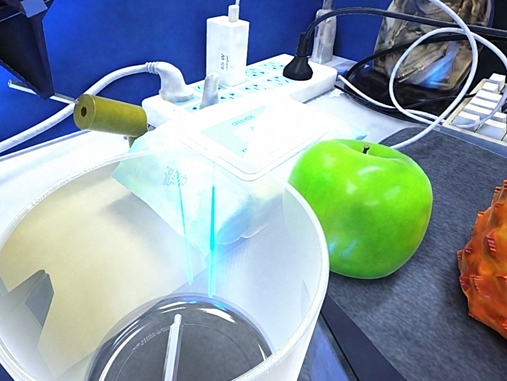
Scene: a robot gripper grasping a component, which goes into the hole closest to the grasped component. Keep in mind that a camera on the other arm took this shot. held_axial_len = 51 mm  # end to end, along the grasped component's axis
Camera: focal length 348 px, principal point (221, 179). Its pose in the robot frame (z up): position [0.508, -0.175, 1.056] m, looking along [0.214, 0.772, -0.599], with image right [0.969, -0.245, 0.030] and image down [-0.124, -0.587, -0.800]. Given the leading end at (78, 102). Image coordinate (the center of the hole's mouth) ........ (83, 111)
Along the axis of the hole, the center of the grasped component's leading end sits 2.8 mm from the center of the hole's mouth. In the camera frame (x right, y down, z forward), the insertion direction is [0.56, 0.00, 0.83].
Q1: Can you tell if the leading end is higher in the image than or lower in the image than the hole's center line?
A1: Higher

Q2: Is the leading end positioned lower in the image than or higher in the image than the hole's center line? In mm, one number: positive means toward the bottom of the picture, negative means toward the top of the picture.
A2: -6.1

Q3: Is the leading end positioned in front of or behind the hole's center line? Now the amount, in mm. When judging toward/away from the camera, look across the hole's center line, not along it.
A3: 4.5 mm behind

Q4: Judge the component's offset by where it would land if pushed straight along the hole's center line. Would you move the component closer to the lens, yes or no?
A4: Yes

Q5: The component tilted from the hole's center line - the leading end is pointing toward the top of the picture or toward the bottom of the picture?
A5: Down

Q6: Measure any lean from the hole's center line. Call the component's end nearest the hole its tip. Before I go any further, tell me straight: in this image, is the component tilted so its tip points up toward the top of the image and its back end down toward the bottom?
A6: No

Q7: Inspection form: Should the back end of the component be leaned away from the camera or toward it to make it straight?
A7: The back end should be leaned 5.9° toward the camera.

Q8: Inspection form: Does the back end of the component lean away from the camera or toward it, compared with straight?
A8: The back end leans 5.9° away from the camera.

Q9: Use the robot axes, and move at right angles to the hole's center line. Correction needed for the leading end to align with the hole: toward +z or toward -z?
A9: -z

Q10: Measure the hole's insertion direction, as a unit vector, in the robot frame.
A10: [0.72, 0.50, -0.48]

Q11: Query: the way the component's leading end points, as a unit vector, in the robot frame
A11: [0.76, 0.39, -0.53]

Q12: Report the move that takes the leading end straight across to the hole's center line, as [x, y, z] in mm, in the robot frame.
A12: [1.2, -6.0, -4.5]
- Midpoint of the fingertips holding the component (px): (47, 93)
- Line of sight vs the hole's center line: 56.3°
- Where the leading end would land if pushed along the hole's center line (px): (81, 103)
